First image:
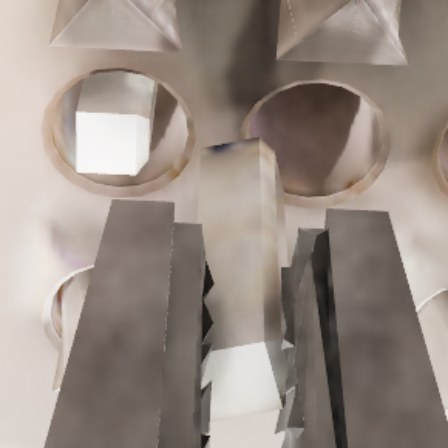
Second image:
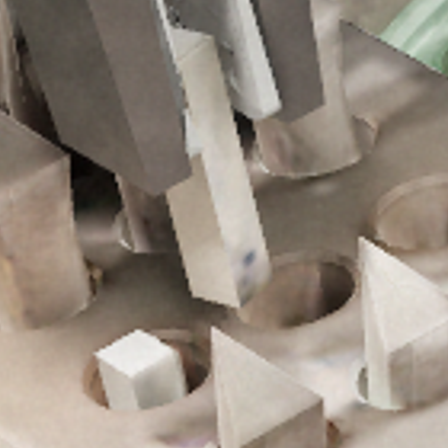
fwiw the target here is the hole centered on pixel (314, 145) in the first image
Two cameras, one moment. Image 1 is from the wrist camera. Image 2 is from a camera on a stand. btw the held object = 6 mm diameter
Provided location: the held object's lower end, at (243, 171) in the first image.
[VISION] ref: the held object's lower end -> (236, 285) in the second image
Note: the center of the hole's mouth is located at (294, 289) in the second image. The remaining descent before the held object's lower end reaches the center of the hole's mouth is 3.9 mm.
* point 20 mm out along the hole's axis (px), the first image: (324, 290)
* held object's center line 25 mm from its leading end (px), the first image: (244, 364)
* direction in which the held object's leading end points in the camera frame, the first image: [-0.02, -0.49, 0.87]
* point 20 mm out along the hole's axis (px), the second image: (250, 111)
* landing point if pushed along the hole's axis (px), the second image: (244, 319)
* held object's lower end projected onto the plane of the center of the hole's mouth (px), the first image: (244, 146)

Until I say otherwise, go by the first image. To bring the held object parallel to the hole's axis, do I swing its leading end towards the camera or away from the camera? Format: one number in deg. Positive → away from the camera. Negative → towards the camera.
-1

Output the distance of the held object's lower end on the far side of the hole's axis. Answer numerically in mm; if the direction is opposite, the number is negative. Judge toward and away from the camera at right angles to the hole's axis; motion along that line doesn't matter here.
0

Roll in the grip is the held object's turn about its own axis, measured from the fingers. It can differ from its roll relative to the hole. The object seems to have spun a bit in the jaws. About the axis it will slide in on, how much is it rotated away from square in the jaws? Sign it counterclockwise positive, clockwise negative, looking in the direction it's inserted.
16°

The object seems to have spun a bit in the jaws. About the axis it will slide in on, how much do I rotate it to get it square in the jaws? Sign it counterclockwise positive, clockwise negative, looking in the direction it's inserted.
-16°

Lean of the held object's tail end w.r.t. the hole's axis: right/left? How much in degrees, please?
right, 1°

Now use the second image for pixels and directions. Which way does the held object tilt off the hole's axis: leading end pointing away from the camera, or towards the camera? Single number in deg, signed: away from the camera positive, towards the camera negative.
-1

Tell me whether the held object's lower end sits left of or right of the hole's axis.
left

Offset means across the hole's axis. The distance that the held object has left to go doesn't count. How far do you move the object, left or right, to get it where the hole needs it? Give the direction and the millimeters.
5 mm right
